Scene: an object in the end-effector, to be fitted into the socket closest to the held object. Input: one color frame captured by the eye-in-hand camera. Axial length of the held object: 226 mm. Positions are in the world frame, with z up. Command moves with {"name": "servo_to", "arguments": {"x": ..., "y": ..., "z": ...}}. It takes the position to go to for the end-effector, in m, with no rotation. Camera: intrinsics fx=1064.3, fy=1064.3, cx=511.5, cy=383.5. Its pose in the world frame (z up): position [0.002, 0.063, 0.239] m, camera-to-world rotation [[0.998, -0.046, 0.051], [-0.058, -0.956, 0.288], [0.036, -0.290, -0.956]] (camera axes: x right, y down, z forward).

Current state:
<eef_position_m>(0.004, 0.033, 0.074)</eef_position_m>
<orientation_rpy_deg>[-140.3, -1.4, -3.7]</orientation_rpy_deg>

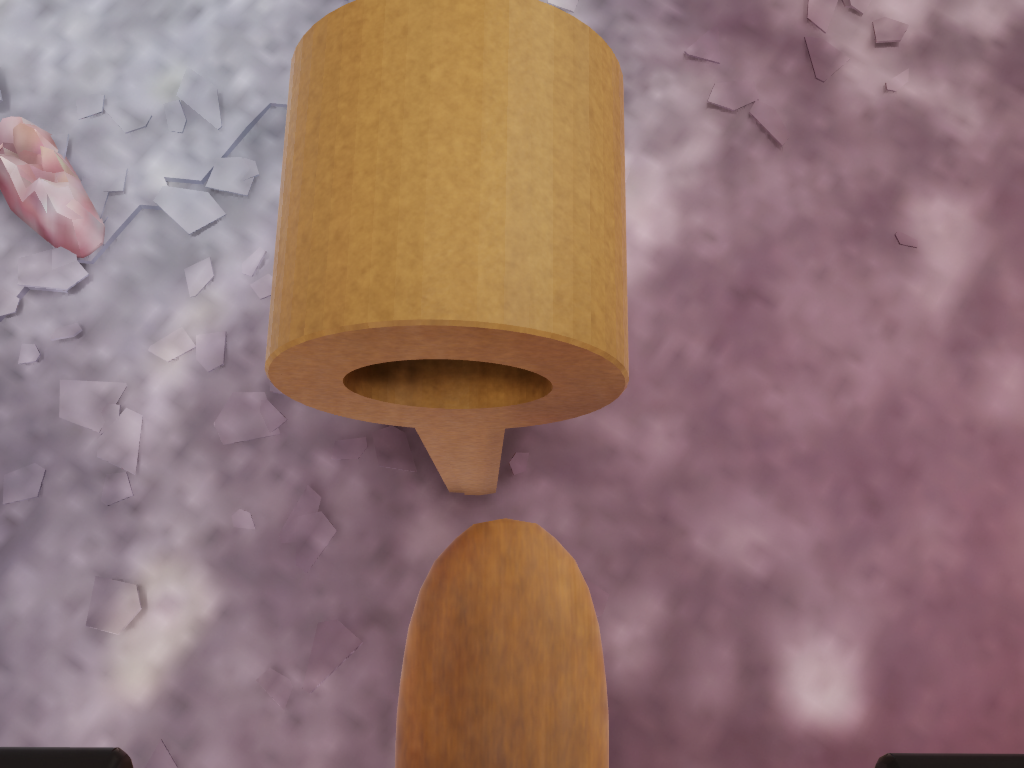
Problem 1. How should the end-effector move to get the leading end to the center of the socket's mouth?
{"name": "servo_to", "arguments": {"x": -0.003, "y": 0.054, "z": 0.070}}
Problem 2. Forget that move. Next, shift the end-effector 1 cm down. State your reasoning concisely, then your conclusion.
Now at (0.004, 0.033, 0.074)
Move by (0.000, 0.000, -0.010)
x: 0.004 + 0.000 = 0.004
y: 0.033 + 0.000 = 0.033
z: 0.074 - 0.010 = 0.064
Answer: {"name": "servo_to", "arguments": {"x": 0.004, "y": 0.033, "z": 0.064}}
